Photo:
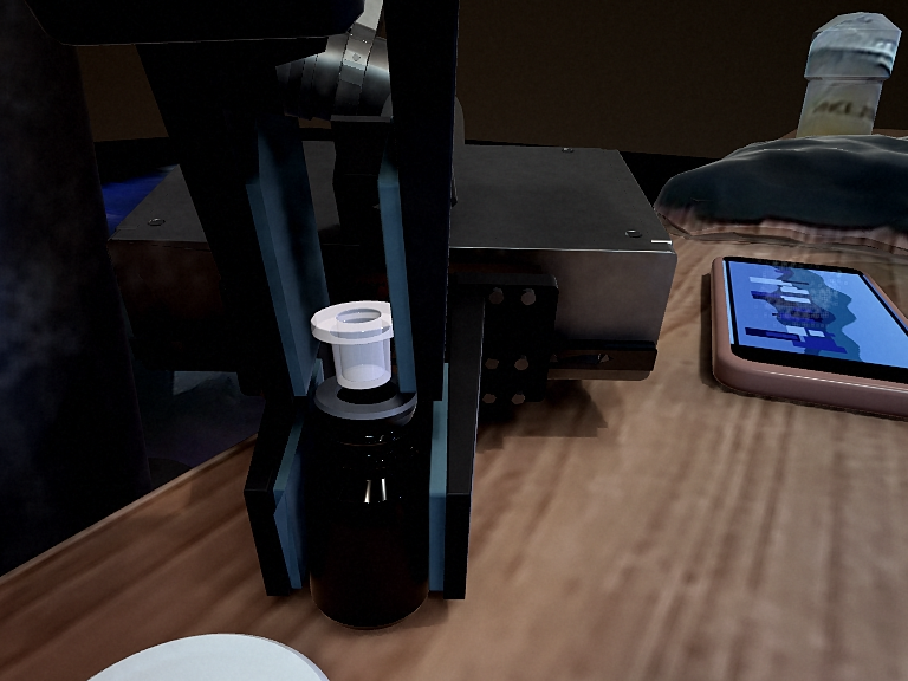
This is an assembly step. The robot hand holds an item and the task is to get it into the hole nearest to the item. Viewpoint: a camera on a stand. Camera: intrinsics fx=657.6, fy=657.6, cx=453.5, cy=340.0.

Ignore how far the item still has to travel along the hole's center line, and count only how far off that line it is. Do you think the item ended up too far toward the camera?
No
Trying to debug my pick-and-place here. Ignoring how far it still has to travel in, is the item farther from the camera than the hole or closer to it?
Farther
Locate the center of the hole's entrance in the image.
[366, 390]
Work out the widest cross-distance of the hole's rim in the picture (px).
60 px
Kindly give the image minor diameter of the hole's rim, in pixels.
26 px
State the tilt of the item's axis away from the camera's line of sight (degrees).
66°
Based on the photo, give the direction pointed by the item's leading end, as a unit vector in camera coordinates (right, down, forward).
[0.03, 0.93, 0.36]
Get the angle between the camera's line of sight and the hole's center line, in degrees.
64°
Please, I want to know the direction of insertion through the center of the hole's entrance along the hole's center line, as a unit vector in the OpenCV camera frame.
[-0.03, 0.93, 0.37]
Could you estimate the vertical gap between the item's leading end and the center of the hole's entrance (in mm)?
1.7 mm
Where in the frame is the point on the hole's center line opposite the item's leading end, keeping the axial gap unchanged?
[366, 382]
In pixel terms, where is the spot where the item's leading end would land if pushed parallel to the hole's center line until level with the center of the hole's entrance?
[364, 386]
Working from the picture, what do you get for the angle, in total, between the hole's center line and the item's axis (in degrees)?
3°
